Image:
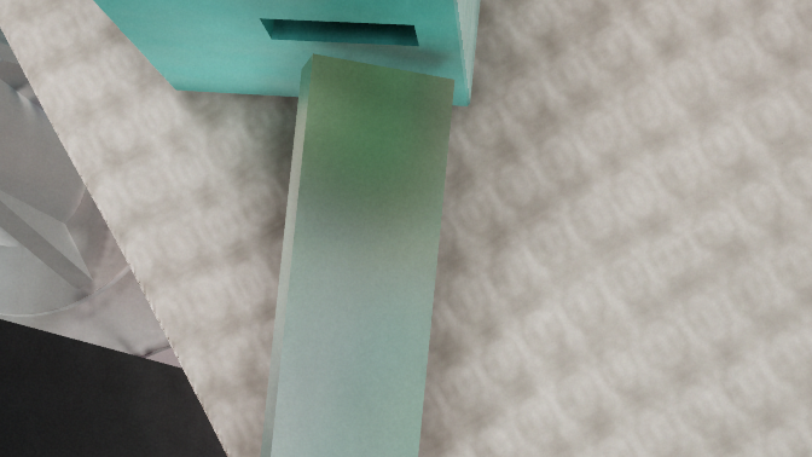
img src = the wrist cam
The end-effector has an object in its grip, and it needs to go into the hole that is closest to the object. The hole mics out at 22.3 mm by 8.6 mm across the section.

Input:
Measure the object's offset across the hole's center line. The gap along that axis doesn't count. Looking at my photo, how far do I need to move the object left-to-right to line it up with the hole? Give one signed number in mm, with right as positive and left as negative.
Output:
-6 mm
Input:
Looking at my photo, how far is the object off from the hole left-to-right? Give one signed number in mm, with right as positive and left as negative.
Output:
+6 mm
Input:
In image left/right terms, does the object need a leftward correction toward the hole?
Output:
Yes
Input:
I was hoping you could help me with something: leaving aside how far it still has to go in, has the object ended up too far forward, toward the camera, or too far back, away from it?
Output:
back
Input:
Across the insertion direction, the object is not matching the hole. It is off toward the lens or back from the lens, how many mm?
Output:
Back from the lens, 4 mm.
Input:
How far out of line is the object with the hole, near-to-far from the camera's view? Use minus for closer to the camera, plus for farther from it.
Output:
+4 mm
